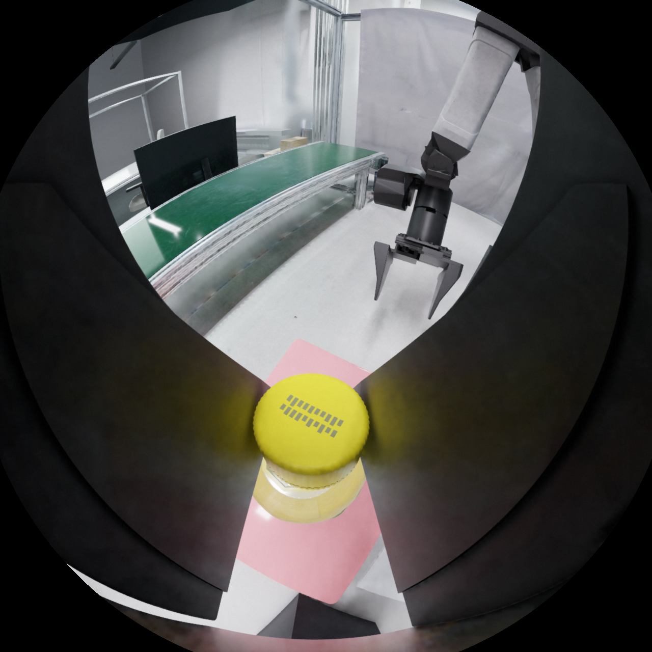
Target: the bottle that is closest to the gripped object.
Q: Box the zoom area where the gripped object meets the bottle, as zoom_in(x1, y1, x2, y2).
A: zoom_in(230, 340, 390, 500)
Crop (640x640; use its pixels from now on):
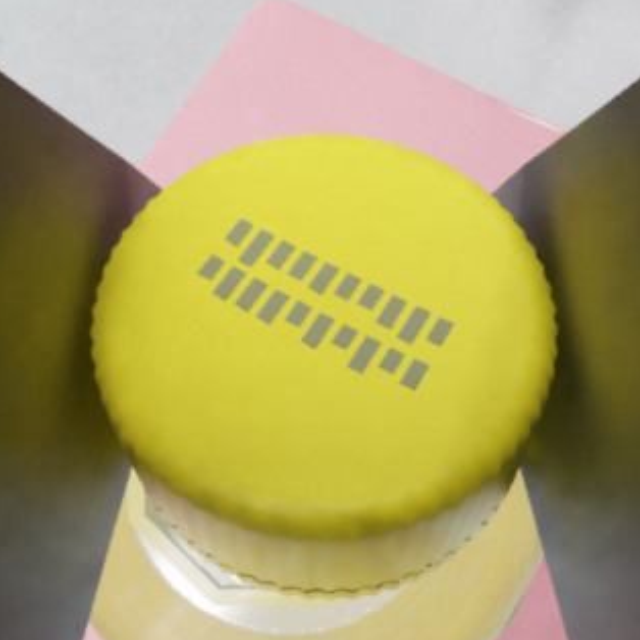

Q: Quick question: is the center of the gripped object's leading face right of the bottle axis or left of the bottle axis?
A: Right

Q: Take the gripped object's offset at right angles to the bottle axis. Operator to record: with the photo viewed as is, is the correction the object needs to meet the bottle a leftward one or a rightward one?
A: Leftward

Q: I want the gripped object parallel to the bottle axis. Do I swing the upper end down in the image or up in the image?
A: Down

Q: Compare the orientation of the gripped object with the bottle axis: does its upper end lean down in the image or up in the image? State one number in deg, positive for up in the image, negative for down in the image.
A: 14

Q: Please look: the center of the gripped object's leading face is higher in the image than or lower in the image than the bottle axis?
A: Higher
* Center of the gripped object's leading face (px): (326, 416)
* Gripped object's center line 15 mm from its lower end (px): (324, 337)
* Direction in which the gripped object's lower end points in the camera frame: [-0.04, 0.76, 0.65]

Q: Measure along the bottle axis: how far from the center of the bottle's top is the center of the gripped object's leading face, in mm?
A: Can't tell exactly from nearly end-on: about 0 to 10 mm. A look from the side would settle it.
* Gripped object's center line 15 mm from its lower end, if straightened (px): (322, 385)
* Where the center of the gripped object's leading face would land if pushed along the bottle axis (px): (327, 423)
